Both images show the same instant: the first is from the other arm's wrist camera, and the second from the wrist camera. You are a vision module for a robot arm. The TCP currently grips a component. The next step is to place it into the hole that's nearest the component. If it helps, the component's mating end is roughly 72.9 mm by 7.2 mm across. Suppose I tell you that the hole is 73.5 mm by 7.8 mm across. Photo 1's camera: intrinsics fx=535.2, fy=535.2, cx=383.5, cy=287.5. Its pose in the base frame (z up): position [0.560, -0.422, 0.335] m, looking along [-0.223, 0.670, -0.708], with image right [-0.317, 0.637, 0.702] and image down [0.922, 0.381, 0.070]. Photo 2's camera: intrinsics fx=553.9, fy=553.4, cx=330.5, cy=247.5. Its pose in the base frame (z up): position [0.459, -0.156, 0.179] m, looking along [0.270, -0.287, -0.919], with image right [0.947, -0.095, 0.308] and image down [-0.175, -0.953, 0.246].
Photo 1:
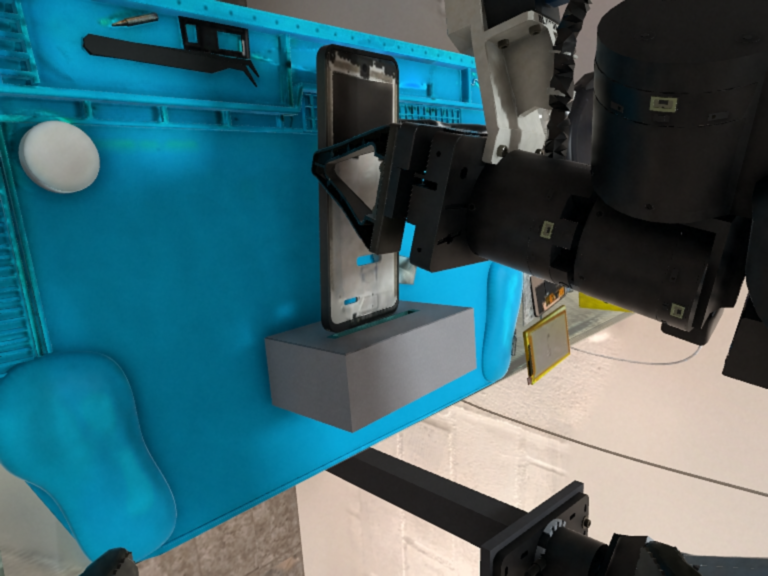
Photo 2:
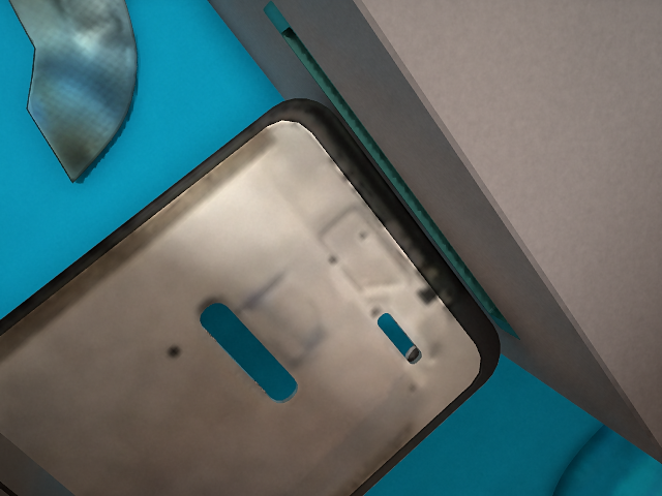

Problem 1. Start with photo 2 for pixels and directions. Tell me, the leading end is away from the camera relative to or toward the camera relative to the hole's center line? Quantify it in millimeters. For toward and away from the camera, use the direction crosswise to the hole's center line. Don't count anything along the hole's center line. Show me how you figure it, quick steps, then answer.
Photo 2: leading end at (414, 226), hole at (404, 191)
Photo 1: leading end at (363, 322), hole at (376, 322)
Let g be the gap along the axis, d the offset away from photo 2's camera, and s the offset downward in photo 2
s ≈ 6.6 mm
In photo 2 it looks 3.2 mm out along the axis: 0.97 g + 0.24 d - 0.01 s = 3.2
In photo 1 it looks -8.9 mm across the axis (right is positive): -0.93 d - 0.37 s = -8.9
Solving: g = 1.6 mm, d = 6.9 mm
Answer: away, 6.9 mm

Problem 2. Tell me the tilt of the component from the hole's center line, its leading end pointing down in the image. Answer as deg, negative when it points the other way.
0

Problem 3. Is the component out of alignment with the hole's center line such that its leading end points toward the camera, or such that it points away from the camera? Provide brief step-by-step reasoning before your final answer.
If it were straight, the component would be seen about 78° from end-on
It's seen about 74° from end-on
Its back end leans 78 - 74 = 4° toward the camera, so its leading end points away from the camera
Answer: away

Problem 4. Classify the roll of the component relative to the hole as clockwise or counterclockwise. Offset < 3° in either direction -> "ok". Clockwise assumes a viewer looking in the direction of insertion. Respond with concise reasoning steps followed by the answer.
Across its leading end, its midline runs from (319, 99) to (497, 337)
Matched to the hole, that would run from (323, 97) to (489, 333)
So it's rolled about 5° counterclockwise
Answer: counterclockwise

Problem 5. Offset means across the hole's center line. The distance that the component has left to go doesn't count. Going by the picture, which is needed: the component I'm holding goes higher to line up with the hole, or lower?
higher

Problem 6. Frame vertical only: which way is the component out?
Toward the bottom
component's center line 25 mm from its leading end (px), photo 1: (362, 285)
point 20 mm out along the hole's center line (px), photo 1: (374, 293)
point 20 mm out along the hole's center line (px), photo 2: (327, 259)
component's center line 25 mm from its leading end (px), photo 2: (323, 306)
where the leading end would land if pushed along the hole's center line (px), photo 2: (420, 221)
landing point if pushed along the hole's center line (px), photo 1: (363, 325)
